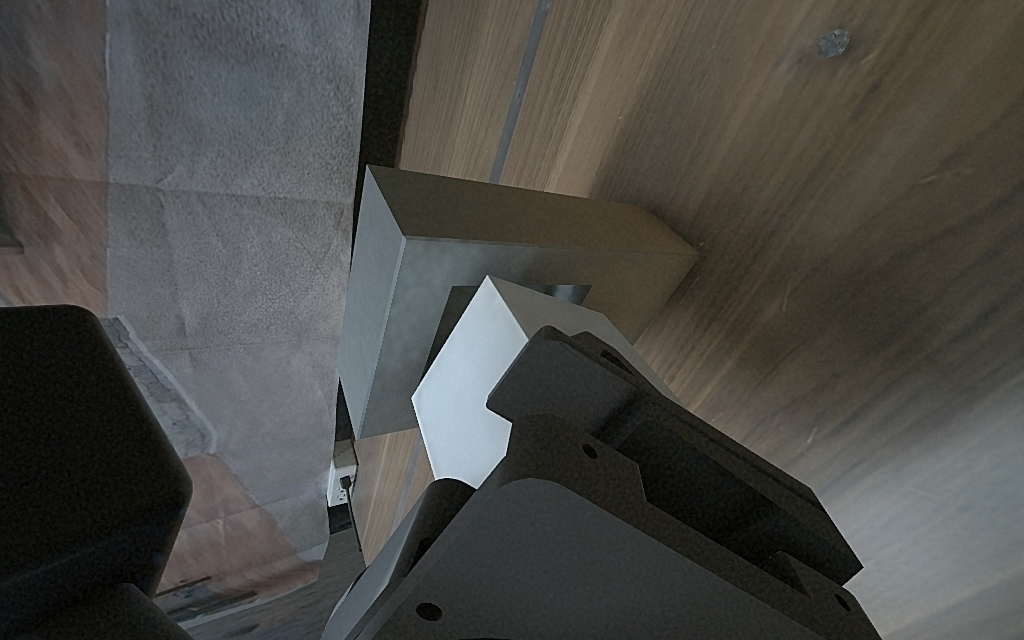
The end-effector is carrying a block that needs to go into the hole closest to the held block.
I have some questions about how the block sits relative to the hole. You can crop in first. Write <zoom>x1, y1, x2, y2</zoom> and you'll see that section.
<zoom>360, 140, 680, 460</zoom>
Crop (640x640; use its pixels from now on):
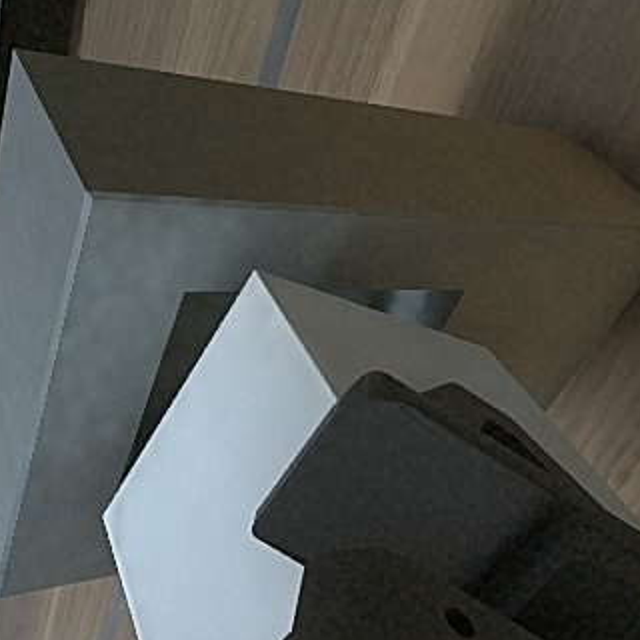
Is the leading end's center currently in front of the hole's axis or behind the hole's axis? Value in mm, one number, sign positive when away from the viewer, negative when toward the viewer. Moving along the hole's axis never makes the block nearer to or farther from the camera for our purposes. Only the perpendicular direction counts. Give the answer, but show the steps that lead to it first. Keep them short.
Leading end at (302, 428), hole at (284, 408)
Gap along the axis ≈ 10.6 mm
Pushed straight in, it lands at (281, 393)
Its miss has a component of 14.2 px toward the viewer
Scale that way ≈ 2.5 px/mm
Offset = 14.2 / 2.5 = 5.7 mm
Final answer: -5.7
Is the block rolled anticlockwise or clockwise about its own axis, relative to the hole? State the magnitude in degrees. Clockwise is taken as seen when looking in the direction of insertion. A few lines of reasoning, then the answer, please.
Across its leading end, its midline runs from (231, 528) to (384, 312)
Matched to the hole, that would run from (260, 528) to (353, 306)
So it's rolled about 14° clockwise
Final answer: clockwise, 14 degrees
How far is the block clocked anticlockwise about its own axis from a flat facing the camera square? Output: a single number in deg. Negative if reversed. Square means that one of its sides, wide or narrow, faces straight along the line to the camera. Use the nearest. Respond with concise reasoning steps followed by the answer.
Across its leading end, its midline runs from (231, 528) to (384, 312)
Square to the camera, that would run from (173, 502) to (430, 355)
So it's rolled about 36° anticlockwise
Final answer: 36
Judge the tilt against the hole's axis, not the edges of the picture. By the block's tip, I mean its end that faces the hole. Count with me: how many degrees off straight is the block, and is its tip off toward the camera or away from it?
7 degrees, away from the camera.
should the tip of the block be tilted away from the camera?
no
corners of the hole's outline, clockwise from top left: (184, 291), (466, 289), (350, 485), (104, 526)
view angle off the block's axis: 51 degrees
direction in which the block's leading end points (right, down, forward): [-0.38, -0.62, 0.69]
